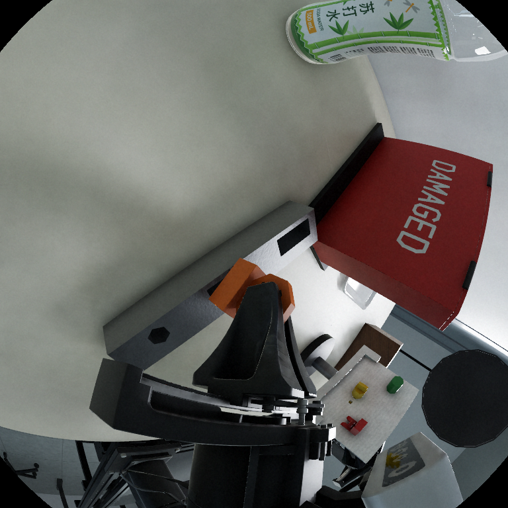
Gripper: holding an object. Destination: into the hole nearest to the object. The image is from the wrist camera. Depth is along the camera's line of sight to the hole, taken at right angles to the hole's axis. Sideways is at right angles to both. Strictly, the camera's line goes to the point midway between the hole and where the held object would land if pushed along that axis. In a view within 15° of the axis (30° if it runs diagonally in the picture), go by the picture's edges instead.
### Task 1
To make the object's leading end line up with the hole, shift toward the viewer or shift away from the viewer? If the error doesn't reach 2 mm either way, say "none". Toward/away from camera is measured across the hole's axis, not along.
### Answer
Away
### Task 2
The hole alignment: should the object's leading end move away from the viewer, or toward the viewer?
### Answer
Away
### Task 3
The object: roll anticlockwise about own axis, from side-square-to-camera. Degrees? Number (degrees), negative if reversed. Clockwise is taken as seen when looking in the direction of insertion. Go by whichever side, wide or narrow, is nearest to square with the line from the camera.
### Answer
-7
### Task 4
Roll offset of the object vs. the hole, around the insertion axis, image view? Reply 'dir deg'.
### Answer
ccw 16
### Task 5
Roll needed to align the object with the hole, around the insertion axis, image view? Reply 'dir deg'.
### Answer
cw 16
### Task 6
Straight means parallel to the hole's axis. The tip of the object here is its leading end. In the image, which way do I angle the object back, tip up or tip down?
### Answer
Tip up
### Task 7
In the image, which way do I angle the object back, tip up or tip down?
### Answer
Tip up
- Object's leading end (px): [230, 284]
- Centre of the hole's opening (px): [231, 283]
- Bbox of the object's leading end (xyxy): [208, 257, 252, 309]
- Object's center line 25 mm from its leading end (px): [250, 295]
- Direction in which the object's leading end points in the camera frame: [-0.62, -0.23, 0.75]
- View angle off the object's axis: 40°
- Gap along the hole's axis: 4.6 mm
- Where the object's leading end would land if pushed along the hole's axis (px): [227, 281]
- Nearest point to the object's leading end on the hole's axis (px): [234, 286]
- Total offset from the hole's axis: 4.9 mm
